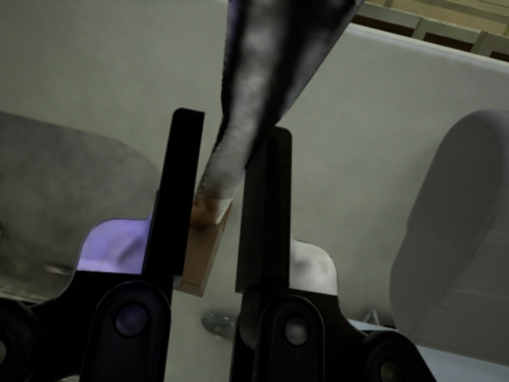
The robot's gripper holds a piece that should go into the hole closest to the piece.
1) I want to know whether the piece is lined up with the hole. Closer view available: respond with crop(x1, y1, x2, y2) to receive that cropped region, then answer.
crop(140, 150, 240, 250)
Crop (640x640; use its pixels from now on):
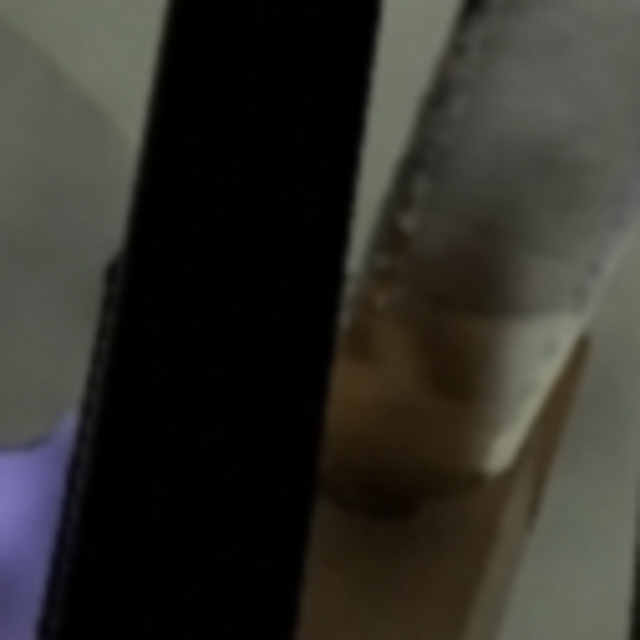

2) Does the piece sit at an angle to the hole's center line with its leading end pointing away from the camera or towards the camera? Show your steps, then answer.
Leading end at (386, 482)
50 mm back along its center line: (460, 310)
If it were straight, that would be at (358, 199)
The difference has a component of 116.9 px towards the camera
At about 14.47 px/mm, that's 116.9 / 14.47 = 8.1 mm
Its rear end leans asin(8.1 / 50) = 9° that way, so its leading end points away from the camera
Answer: away

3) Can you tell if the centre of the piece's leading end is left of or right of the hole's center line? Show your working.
Leading end at (386, 482), hole at (326, 466)
Gap along the axis ≈ 1.1 mm
Pushed straight in, it lands at (386, 486)
Its miss has a component of 56.8 px right
Scale that way ≈ 12.1 px/mm
Offset = 56.8 / 12.1 = 4.7 mm
Answer: right

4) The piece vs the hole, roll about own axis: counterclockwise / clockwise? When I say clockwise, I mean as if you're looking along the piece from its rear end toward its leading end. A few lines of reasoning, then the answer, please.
Across its leading end, its midline runs from (338, 473) to (432, 490)
Matched to the hole, that would run from (340, 466) to (431, 497)
So it's rolled about 8° counterclockwise
Answer: counterclockwise

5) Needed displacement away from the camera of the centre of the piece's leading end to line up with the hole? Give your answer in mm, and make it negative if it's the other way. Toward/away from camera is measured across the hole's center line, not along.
+2.6

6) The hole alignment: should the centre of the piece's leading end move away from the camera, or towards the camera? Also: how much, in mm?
away, 2.6 mm
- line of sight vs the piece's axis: 13°
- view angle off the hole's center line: 21°
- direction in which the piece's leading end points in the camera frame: [-0.25, 0.31, 0.92]
